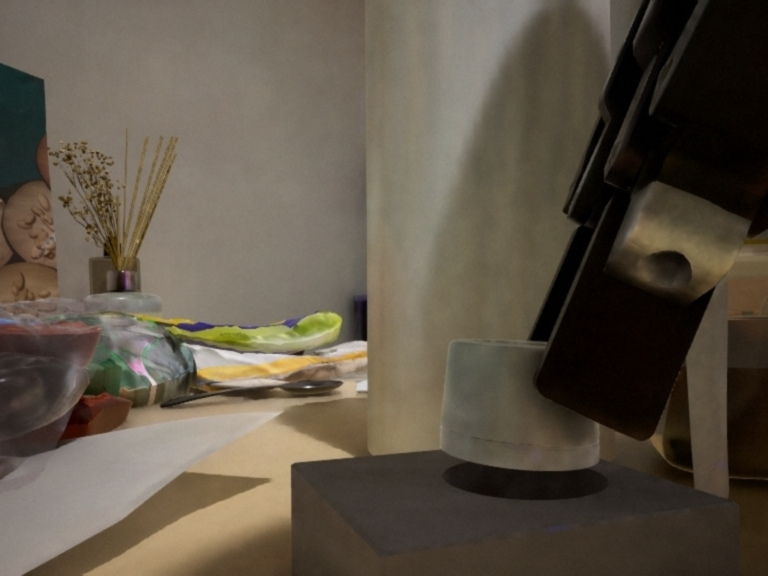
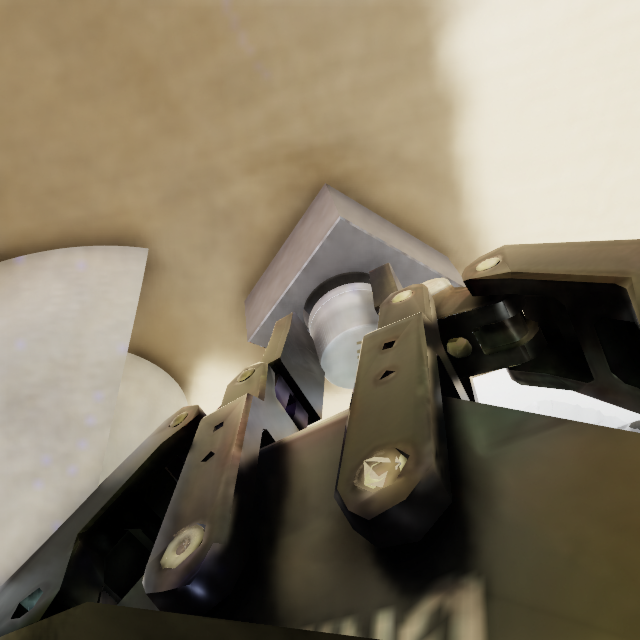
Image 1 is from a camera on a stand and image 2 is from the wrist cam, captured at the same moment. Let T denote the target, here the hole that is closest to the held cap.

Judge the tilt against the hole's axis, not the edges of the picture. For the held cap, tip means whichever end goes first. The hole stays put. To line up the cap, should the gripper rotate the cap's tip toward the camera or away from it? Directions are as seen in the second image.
Rotate the tip 3° toward the camera.
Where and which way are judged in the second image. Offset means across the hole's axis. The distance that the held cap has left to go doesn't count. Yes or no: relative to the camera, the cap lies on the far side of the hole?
Yes
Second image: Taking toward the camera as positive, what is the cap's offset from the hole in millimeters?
-1.1 mm
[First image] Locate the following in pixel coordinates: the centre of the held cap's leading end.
(517, 450)
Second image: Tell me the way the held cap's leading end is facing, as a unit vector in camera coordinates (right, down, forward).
[-0.15, -0.61, 0.78]
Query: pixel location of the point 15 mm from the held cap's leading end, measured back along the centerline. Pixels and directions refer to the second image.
(360, 345)
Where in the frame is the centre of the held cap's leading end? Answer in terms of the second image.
(351, 319)
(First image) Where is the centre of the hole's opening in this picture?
(523, 476)
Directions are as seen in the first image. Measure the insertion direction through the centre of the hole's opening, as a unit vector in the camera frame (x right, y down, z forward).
[0.01, 1.00, -0.03]
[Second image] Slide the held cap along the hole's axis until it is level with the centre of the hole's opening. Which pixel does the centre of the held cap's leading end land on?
(347, 310)
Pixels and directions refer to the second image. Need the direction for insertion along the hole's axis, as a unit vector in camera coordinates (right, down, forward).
[-0.18, -0.65, 0.74]
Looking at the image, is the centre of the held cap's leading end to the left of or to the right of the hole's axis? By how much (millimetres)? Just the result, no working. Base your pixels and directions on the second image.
right, 0.2 mm
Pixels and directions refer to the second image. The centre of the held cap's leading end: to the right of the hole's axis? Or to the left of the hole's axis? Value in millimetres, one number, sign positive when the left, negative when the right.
-0.2
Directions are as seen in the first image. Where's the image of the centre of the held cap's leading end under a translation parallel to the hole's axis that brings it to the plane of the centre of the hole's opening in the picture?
(518, 476)
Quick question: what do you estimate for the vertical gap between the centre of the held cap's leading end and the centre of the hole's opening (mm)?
5.2 mm
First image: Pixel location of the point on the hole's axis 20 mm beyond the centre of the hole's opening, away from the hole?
(521, 377)
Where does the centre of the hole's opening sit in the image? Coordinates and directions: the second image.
(346, 308)
